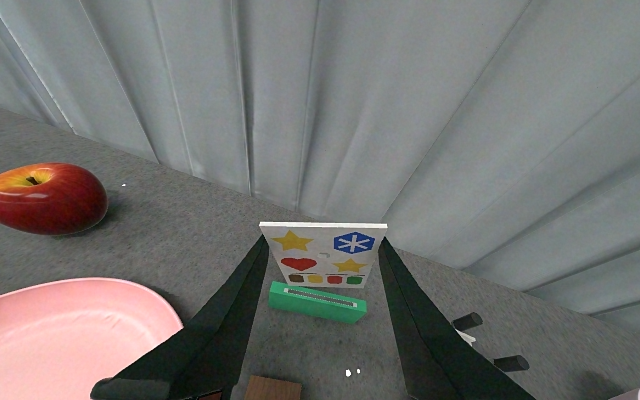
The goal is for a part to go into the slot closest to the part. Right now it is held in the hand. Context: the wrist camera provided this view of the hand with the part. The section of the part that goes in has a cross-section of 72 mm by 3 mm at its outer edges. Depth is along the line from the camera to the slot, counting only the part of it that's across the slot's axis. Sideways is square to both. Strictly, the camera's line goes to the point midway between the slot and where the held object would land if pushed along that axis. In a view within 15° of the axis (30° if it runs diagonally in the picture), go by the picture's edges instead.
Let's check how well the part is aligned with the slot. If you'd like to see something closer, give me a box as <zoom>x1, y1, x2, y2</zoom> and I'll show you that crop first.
<zoom>210, 140, 420, 350</zoom>
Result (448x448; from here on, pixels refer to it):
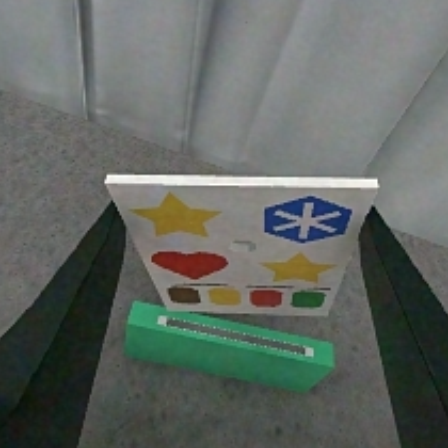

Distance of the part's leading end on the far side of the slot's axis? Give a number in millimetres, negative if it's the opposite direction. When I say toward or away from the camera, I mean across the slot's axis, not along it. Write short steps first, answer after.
Leading end at [246, 310], slot at [236, 336]
Gap along the axis ≈ 32.7 mm
Pushed straight in, it lands at [231, 336]
Its miss has a component of 3.4 px to the near side
Scale that way ≈ 1.98 px/mm
Offset = 3.4 / 1.98 = 1.7 mm
=> -1.7

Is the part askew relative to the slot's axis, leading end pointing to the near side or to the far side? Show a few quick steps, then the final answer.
Leading end at [246, 310]
50 mm back along its center line: [243, 264]
If it were straight, that would be at [277, 255]
The difference has a component of 23.8 px to the near side
At about 2.37 px/mm, that's 23.8 / 2.37 = 10.0 mm
Its back end leans asin(10.0 / 50) = 12° that way, so its leading end points to the far side
=> far side

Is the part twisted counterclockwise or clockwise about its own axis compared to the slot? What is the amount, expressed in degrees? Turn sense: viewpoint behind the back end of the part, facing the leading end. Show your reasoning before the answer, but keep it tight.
Across its leading end, its midline runs from [168, 307] to [326, 313]
Matched to the slot, that would run from [169, 301] to [326, 320]
So it's rolled about 5° counterclockwise
=> 5° counterclockwise
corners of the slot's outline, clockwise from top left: [167, 317], [305, 347], [305, 354], [165, 325]
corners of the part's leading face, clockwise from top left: [168, 304], [325, 309], [326, 316], [167, 311]
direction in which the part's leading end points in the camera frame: [0.04, 0.66, 0.75]
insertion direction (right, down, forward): [-0.21, 0.71, 0.67]
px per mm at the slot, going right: 2.0
